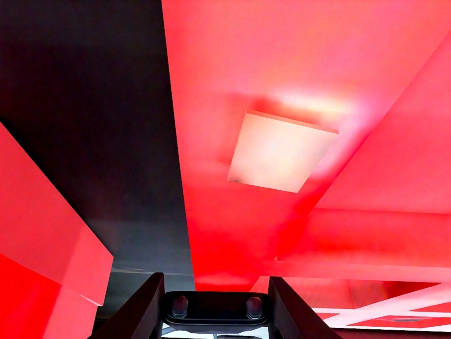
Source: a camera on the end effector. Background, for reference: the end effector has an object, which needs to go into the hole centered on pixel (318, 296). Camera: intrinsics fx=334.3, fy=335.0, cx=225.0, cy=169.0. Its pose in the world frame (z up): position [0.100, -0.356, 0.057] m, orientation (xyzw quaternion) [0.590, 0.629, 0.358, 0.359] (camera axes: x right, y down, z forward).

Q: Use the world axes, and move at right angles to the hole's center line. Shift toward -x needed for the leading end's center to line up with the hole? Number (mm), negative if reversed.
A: 6
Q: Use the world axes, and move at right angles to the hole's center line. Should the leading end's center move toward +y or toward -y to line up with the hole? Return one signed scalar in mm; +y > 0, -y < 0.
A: 35
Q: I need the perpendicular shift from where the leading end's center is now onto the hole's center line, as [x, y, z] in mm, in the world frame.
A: [-5.8, 34.7, 0.0]
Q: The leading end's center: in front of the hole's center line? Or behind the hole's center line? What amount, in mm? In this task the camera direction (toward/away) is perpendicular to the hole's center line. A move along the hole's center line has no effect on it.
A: 0 mm
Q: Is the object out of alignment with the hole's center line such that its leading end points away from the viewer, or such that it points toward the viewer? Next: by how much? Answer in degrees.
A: toward, 1°
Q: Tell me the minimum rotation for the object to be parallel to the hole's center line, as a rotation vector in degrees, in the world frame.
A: [1, -1, 0]
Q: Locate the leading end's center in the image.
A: [215, 299]
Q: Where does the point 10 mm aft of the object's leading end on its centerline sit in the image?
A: [214, 331]
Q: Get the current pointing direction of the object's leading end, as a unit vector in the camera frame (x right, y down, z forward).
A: [0.01, -0.88, 0.47]
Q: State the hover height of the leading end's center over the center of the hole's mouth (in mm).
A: 2 mm
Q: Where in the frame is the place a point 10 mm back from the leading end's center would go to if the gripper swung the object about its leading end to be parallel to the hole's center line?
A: [214, 331]
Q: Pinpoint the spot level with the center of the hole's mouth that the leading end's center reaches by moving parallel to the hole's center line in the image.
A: [215, 294]
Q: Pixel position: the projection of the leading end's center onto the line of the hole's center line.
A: [319, 301]
